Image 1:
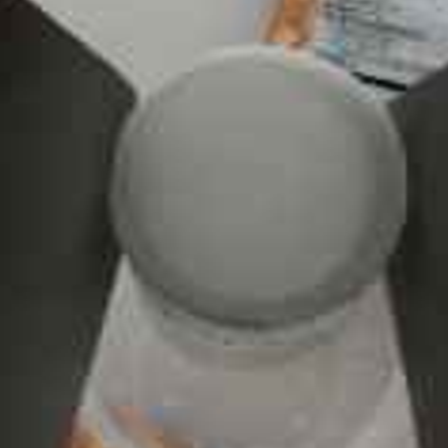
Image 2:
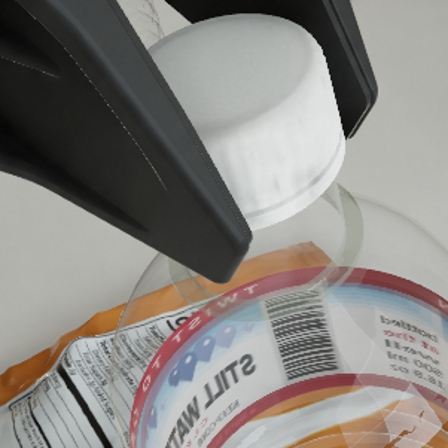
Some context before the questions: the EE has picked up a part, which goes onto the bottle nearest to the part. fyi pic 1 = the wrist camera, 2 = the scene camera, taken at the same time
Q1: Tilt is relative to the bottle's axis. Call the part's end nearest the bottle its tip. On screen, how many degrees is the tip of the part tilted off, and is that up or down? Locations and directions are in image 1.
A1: 2°, up

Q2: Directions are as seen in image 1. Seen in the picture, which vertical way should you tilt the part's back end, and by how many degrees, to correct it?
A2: Up, 2°
